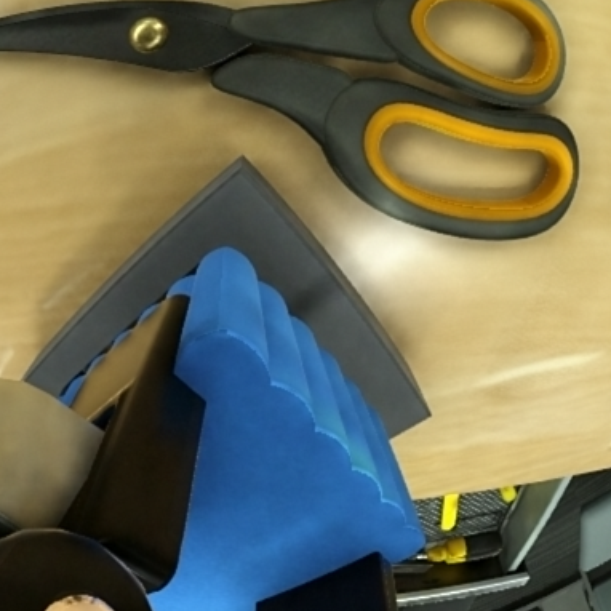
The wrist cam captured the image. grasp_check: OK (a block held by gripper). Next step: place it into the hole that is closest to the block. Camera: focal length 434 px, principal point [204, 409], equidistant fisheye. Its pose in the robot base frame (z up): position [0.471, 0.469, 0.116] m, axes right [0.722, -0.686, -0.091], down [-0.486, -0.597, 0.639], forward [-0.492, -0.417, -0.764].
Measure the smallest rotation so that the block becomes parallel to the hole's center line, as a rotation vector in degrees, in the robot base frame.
[0, -3, 0]
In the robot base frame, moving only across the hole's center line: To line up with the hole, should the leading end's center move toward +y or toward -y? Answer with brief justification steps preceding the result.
Move to the right ≈ -0.5 mm, along [0.61, -0.80, 0.00]
Move away from the viewer ≈ 13.7 mm, along [-0.80, -0.61, 0.00]
y: -0.5 × -0.8 + 13.7 × -0.61 = -8.0 mm
Answer: -y
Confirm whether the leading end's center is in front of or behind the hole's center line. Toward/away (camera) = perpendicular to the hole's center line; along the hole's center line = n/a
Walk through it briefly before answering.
Leading end at [186, 436], hole at [191, 394]
Gap along the axis ≈ 30.3 mm
Pushed straight in, it lands at [201, 352]
Its miss has a component of 43.4 px toward the viewer
Scale that way ≈ 3.17 px/mm
Offset = 43.4 / 3.17 = 13.7 mm
Answer: in front
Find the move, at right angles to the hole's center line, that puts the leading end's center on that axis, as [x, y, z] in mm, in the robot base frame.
[-11.2, -7.9, 0.0]
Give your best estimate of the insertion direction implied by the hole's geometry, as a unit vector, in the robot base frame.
[0.00, 0.00, -1.00]
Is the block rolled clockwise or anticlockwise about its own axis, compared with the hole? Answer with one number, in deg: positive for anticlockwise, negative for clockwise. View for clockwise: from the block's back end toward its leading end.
0
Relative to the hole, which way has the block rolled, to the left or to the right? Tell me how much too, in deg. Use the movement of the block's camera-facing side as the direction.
0°
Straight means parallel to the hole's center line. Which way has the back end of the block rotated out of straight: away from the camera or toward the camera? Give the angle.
Toward the camera, 2°
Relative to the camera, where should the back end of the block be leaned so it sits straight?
Away from the camera
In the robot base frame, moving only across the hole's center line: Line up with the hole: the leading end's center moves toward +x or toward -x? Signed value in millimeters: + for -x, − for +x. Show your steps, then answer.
Move to the right ≈ -0.5 mm, along [0.61, -0.80, 0.00]
Move away from the viewer ≈ 13.7 mm, along [-0.80, -0.61, 0.00]
x: -0.5 × 0.61 + 13.7 × -0.8 = -11.3 mm
Answer: 11.3
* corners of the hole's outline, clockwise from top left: [51, 399], [221, 244], [349, 388], [173, 491]
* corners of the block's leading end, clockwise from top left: [11, 445], [226, 236], [387, 423], [164, 547]
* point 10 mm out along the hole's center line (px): [187, 419]
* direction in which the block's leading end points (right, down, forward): [0.06, -0.61, 0.79]
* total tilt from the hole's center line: 3°
